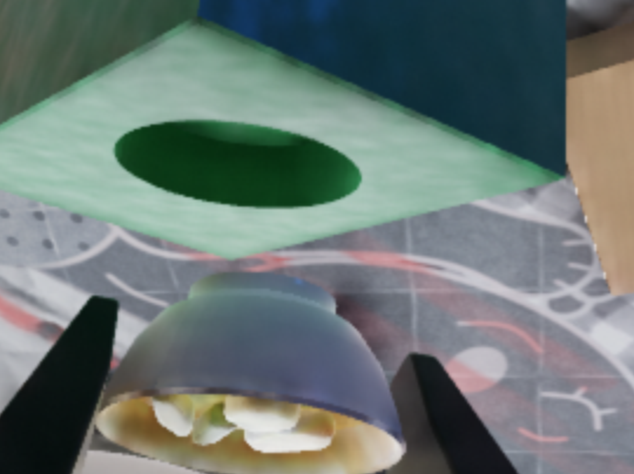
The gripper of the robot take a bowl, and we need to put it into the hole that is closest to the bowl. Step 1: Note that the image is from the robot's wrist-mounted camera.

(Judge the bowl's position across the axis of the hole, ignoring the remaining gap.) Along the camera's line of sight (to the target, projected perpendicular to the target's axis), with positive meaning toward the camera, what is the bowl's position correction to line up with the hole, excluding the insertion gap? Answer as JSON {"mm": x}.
{"mm": -14.2}
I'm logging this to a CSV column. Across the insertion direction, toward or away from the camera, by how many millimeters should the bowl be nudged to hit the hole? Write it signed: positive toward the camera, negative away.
-14.2
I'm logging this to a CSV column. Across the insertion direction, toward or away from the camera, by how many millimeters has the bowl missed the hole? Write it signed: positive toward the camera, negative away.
14.2
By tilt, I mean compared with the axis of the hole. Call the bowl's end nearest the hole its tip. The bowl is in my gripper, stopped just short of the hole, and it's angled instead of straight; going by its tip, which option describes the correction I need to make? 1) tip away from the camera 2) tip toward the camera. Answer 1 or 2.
2
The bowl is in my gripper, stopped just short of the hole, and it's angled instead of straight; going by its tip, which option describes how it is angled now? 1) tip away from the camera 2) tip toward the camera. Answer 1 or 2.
1
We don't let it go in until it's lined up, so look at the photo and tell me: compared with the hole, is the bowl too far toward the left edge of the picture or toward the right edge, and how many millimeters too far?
Toward the right edge, 6.3 mm
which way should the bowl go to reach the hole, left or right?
left
